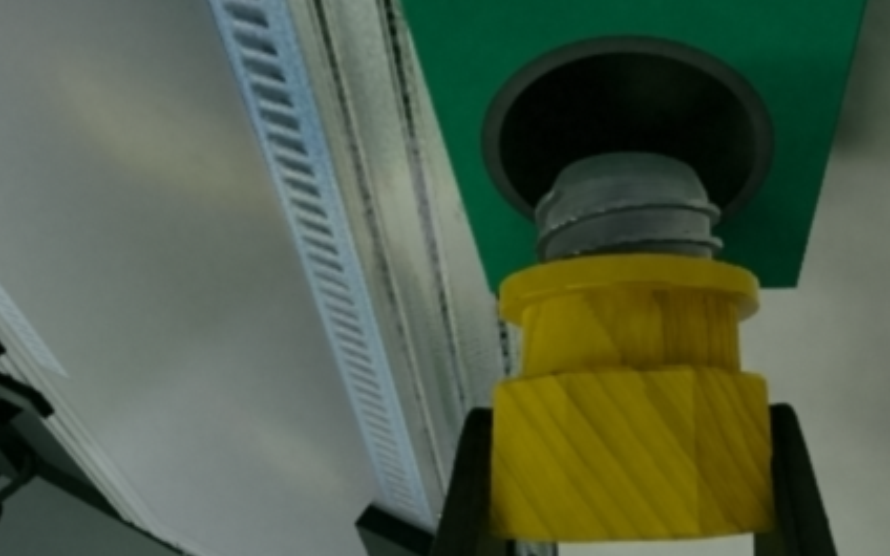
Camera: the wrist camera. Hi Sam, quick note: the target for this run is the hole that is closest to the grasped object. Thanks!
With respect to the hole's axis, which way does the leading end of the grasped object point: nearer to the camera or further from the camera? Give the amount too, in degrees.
nearer, 22 deg

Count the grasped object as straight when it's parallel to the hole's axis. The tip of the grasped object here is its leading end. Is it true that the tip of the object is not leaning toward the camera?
No

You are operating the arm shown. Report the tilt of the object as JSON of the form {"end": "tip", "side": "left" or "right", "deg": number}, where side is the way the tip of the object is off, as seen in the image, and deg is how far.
{"end": "tip", "side": "left", "deg": 2}

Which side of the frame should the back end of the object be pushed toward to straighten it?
Left

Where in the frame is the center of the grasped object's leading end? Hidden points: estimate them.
(627, 179)

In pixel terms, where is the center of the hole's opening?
(627, 157)

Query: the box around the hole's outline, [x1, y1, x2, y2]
[498, 52, 756, 238]

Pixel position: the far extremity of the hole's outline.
(627, 239)

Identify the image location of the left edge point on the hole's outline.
(499, 156)

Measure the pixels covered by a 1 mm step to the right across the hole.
5.2

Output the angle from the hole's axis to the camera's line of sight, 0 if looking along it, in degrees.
44 deg

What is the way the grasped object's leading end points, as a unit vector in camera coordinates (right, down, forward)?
[-0.02, -0.95, 0.30]

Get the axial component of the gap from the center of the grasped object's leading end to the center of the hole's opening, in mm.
5.9 mm

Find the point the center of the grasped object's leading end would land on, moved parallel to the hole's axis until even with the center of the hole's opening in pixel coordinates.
(627, 157)

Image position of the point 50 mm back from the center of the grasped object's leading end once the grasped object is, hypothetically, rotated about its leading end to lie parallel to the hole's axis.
(625, 426)
